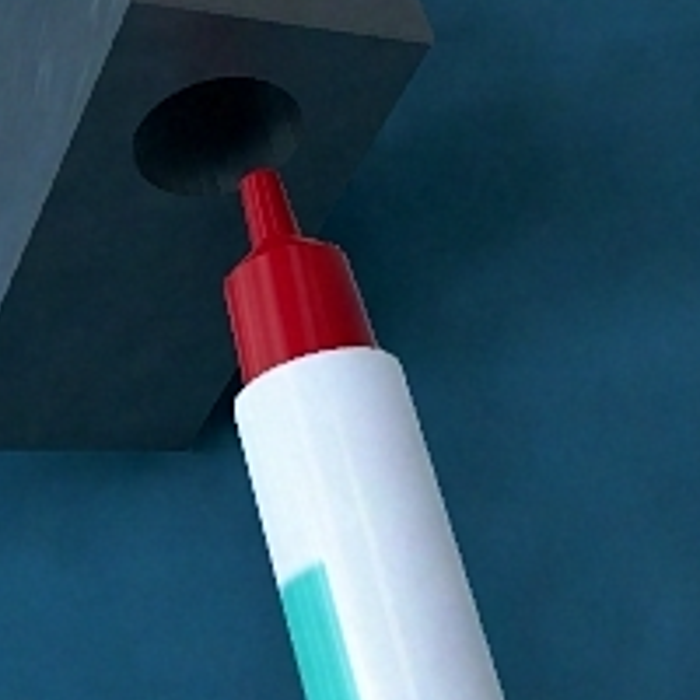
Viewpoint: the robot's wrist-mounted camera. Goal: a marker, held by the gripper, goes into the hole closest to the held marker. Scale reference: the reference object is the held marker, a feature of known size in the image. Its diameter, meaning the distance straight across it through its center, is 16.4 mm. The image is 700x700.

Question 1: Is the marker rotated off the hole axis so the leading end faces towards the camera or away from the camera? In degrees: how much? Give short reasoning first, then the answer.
If it were straight, the marker would be seen about 51° from end-on
It's seen about 62° from end-on
Its tail end leans 62 - 51 = 11° away from the camera, so its leading end points towards the camera
So: Towards, 11 deg

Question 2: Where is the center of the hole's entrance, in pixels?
[218, 139]

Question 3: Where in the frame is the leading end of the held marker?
[259, 178]

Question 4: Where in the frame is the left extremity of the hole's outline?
[133, 163]

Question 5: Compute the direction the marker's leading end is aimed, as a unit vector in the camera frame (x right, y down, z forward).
[-0.26, -0.85, 0.46]

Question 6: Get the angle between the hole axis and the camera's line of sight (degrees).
49 deg

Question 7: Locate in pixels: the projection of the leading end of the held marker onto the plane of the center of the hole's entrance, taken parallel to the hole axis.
[245, 132]
